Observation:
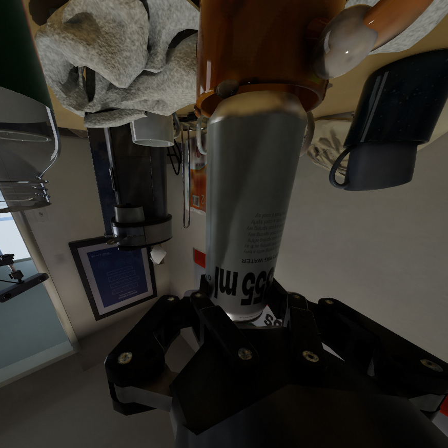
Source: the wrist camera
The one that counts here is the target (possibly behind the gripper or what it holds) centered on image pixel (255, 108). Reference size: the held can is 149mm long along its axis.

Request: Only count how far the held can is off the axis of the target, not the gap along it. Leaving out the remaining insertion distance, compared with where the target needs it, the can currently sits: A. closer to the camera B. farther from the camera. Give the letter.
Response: A

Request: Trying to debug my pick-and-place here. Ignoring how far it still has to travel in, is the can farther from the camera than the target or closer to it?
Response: Closer

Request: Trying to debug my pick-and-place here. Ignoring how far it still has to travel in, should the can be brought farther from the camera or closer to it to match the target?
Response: Farther
